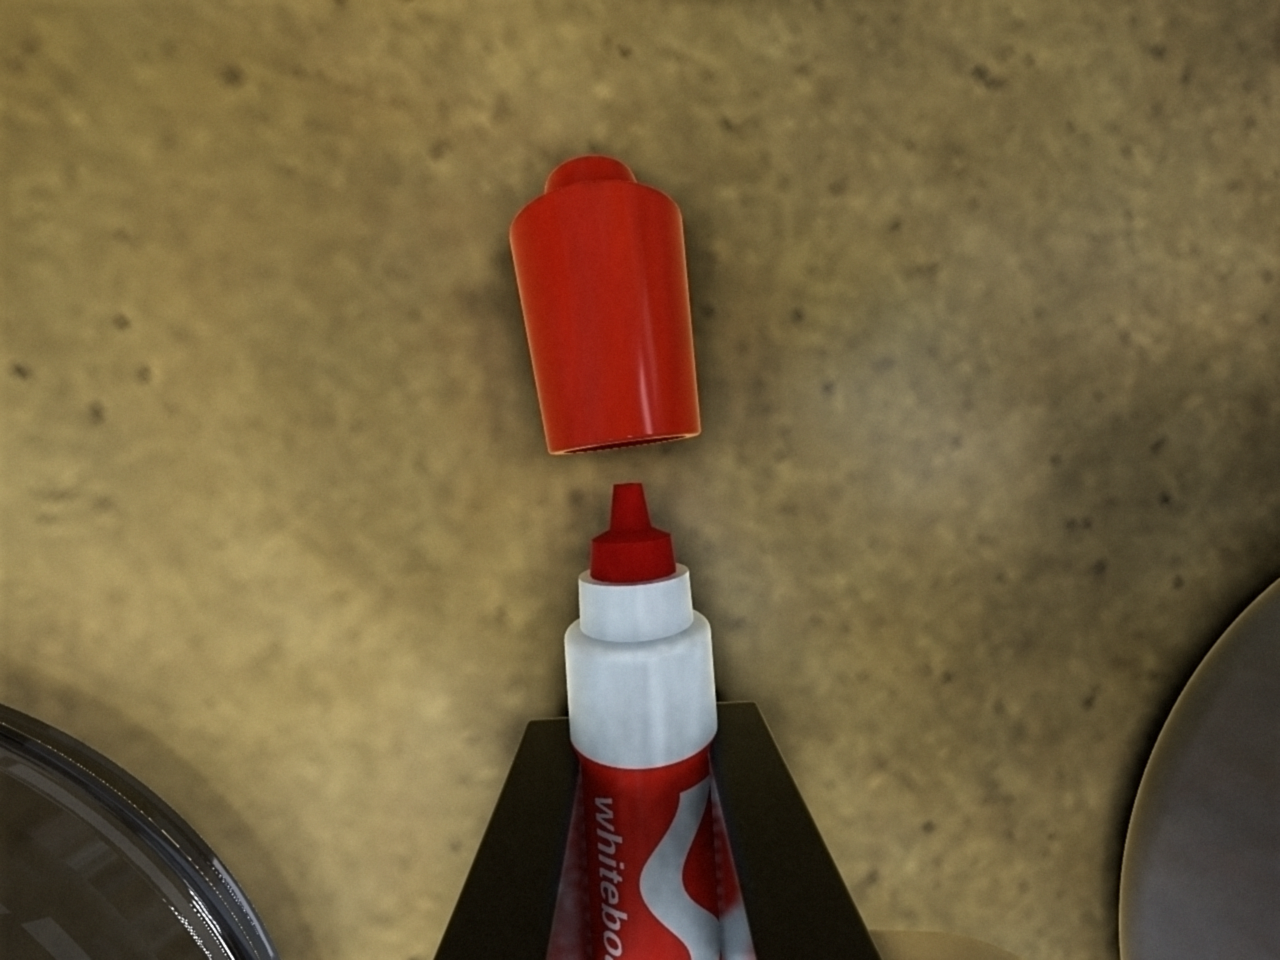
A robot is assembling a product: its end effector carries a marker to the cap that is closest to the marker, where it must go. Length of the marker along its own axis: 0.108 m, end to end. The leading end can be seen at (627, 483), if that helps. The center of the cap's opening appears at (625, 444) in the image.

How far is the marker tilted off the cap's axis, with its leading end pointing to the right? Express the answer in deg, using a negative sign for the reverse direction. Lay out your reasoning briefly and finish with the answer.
Leading end at (627, 483)
50 mm back along its center line: (657, 919)
If it were straight, that would be at (685, 907)
The difference has a component of 28.9 px to the left
At about 8.66 px/mm, that's 28.9 / 8.66 = 3.3 mm
Its rear end leans asin(3.3 / 50) = 4° that way, so its leading end points to the right
Answer: 4

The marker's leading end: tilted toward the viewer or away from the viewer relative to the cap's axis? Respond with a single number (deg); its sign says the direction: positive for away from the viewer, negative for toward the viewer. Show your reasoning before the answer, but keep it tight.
If it were straight, the marker would be seen about 93° from end-on
It's seen about 91° from end-on
Its rear end leans 93 - 91 = 2° toward the viewer, so its leading end points away from the viewer
Answer: 2
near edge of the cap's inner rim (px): (625, 441)
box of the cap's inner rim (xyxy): [563, 435, 686, 452]
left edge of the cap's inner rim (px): (563, 452)
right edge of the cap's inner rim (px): (686, 436)
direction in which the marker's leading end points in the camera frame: [-0.07, -1.00, -0.02]
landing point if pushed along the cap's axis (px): (622, 445)
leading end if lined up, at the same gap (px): (630, 483)
